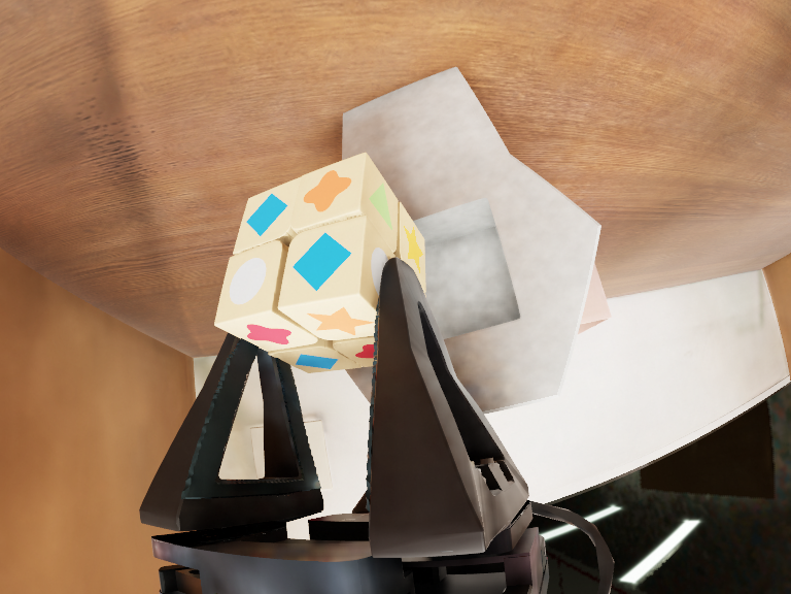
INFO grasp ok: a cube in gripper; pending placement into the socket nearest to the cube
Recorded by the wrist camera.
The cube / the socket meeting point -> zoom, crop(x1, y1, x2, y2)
crop(190, 124, 660, 594)
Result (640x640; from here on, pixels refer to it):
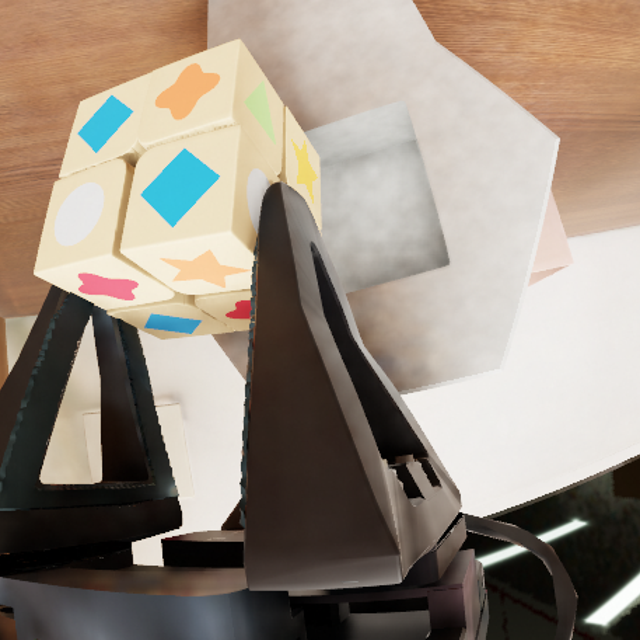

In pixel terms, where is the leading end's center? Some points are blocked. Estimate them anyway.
(240, 248)

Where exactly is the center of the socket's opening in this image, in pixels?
(342, 202)

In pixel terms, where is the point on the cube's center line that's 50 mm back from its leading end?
(132, 151)

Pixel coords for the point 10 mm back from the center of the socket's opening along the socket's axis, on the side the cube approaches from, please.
(332, 192)

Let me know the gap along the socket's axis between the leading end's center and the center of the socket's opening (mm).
13 mm

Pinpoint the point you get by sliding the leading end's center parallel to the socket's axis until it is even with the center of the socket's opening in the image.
(260, 257)

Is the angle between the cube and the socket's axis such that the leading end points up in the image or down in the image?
down

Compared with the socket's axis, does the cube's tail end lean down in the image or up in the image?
up

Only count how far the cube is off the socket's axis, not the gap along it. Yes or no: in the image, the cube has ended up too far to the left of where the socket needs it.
Yes

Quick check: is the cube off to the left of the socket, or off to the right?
It's off to the left.

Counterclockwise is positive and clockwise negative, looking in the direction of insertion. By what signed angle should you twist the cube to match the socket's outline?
+5°

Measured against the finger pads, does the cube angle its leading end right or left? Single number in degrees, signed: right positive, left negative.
-1

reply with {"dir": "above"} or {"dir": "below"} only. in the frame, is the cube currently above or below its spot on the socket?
{"dir": "below"}

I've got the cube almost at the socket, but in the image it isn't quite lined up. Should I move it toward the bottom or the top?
top

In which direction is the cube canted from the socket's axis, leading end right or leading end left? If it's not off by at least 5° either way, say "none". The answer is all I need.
none
